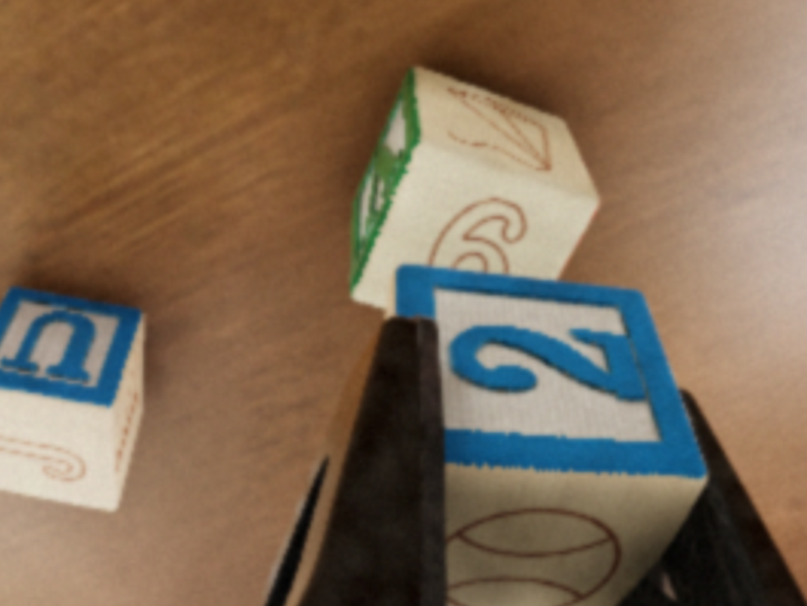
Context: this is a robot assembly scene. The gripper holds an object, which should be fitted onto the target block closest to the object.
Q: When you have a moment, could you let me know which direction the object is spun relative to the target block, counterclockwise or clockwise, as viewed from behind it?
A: Counterclockwise
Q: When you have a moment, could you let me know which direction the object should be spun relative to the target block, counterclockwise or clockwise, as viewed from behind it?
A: Clockwise
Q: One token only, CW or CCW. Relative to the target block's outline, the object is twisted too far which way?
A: CCW
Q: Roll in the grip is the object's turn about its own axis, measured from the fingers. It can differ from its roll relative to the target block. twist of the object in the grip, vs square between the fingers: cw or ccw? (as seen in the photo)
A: ccw
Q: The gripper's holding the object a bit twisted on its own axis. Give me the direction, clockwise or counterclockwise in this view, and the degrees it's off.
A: Counterclockwise, 11.6°
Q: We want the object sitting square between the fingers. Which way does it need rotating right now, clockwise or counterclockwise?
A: It needs rotating clockwise, by 11.6°.
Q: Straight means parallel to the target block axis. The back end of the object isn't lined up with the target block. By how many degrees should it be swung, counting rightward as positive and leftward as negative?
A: +2.1°
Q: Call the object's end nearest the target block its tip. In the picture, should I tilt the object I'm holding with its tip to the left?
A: Yes
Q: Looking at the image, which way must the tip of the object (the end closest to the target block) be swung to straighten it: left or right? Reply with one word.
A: left
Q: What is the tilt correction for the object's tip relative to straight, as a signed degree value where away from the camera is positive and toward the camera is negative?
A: +1.7°
